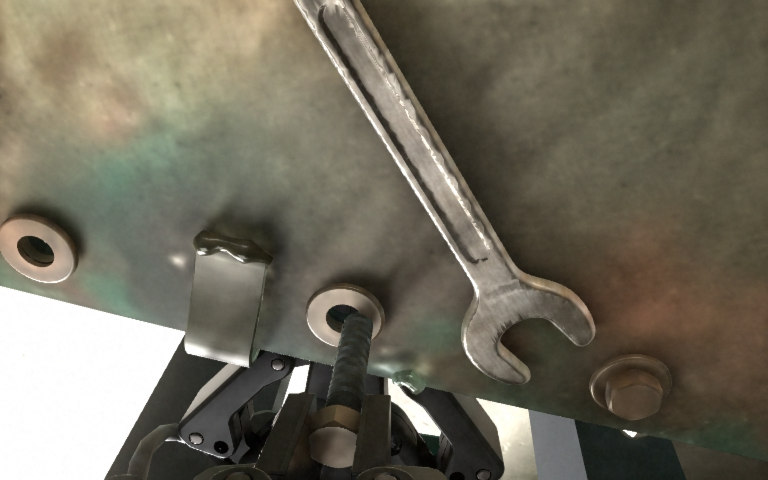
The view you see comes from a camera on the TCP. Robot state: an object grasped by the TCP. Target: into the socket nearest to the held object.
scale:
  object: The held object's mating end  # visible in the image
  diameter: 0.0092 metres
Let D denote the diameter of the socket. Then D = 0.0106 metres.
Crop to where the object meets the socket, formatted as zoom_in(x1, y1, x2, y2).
zoom_in(280, 270, 430, 420)
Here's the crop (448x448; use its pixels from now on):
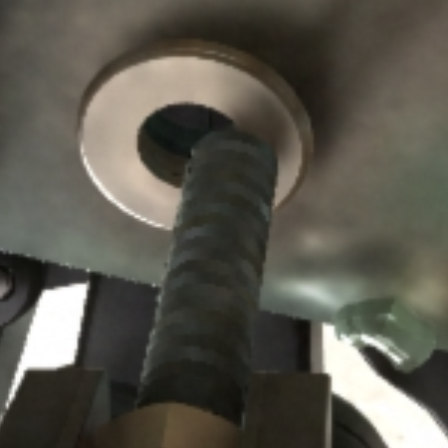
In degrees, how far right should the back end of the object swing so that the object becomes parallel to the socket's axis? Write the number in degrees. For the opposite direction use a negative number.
-1
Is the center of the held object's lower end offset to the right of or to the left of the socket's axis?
Right
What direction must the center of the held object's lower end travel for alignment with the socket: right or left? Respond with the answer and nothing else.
Left
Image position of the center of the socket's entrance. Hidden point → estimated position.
(191, 147)
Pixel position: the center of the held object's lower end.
(234, 160)
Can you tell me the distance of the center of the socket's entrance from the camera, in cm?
19.0 cm
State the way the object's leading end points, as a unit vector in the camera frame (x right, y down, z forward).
[0.08, -0.52, 0.85]
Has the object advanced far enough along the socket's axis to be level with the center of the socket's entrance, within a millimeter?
Yes
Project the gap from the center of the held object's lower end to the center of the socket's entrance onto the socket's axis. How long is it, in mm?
0.4 mm
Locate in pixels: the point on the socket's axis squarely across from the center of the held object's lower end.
(191, 149)
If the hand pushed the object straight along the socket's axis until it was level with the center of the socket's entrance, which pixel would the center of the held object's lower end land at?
(234, 158)
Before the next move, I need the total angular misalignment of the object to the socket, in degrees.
1
